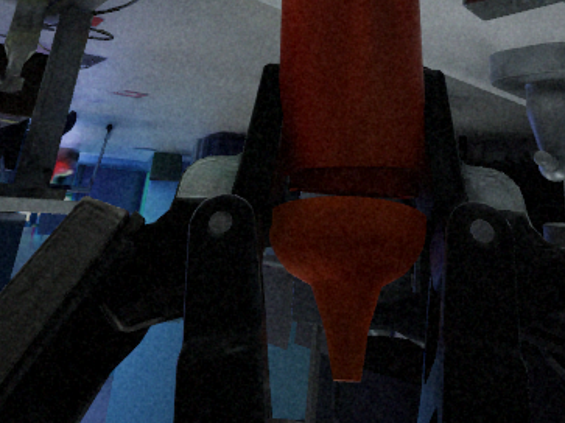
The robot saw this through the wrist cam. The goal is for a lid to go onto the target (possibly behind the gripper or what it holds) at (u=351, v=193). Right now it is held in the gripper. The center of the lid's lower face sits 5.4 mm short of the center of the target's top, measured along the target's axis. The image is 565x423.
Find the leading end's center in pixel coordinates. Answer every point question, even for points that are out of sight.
x=347, y=219

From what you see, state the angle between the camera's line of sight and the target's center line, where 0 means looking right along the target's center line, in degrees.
88°

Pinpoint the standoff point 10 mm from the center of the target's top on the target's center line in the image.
x=348, y=242

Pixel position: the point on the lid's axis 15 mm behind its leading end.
x=343, y=296

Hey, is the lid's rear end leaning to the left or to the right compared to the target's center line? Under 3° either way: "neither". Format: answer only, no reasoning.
neither

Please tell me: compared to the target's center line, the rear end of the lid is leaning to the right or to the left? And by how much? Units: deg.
Right, 1°

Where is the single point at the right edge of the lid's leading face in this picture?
x=428, y=224

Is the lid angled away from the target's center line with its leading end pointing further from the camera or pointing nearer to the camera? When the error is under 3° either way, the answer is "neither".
Further

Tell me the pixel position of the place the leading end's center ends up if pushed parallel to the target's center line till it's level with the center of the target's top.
x=348, y=193

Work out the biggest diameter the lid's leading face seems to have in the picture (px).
162 px

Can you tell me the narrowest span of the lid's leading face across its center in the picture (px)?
47 px

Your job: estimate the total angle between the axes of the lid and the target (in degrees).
16°
